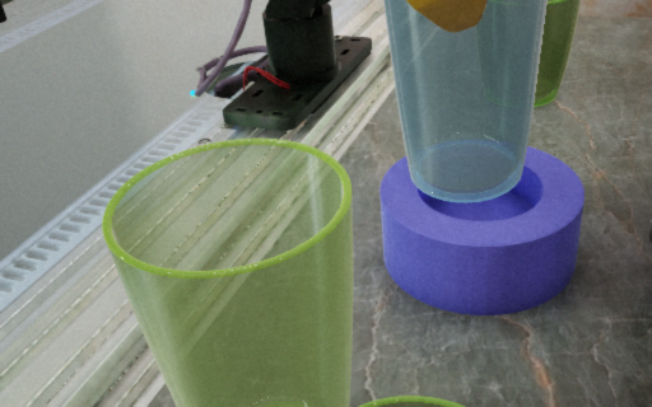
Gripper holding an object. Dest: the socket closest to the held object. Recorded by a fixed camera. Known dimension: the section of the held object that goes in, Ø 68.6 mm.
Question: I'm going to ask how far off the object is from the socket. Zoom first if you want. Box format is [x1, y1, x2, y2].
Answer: [340, 0, 610, 270]
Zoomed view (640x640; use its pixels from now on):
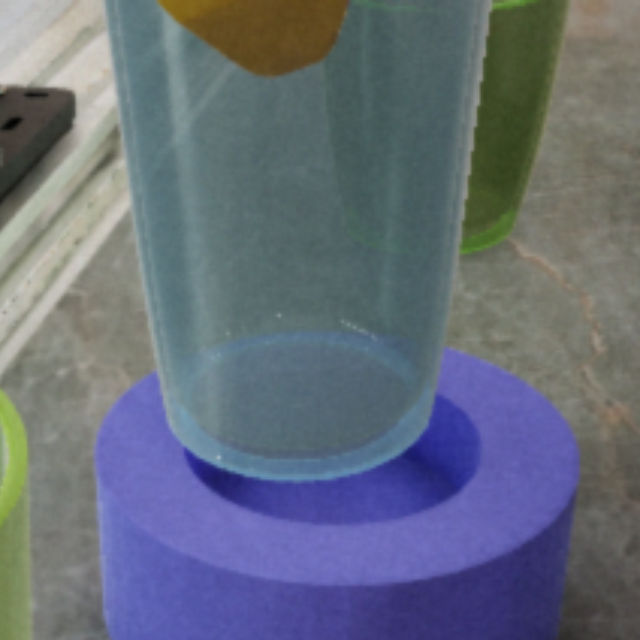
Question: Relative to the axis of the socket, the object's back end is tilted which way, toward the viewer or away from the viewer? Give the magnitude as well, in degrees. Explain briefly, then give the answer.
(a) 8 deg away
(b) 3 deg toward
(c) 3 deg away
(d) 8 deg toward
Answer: If it were straight, the object would be seen about 59° from end-on
It's seen about 56° from end-on
Its back end leans 59 - 56 = 3° toward the viewer, so its bottom points away from the viewer
Answer: b
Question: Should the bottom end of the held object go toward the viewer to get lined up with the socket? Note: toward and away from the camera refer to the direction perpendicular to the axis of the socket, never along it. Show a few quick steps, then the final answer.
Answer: Bottom at (297, 406), socket at (330, 441)
Gap along the axis ≈ 3.7 mm
Pushed straight in, it lands at (296, 419)
Its miss has a component of 21.2 px away from the viewer
Scale that way ≈ 2.16 px/mm
Offset = 21.2 / 2.16 = 9.8 mm
Answer: Yes
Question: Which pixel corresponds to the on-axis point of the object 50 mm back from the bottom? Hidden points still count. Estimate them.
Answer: (295, 224)
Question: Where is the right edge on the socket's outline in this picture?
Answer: (482, 444)
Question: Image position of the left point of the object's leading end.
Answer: (166, 406)
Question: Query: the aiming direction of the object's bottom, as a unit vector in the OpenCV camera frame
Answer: [0.12, 0.80, 0.58]
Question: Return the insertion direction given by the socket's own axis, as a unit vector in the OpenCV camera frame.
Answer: [0.09, 0.83, 0.54]
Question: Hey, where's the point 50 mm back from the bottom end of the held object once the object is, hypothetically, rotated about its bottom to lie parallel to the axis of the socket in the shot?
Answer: (301, 219)
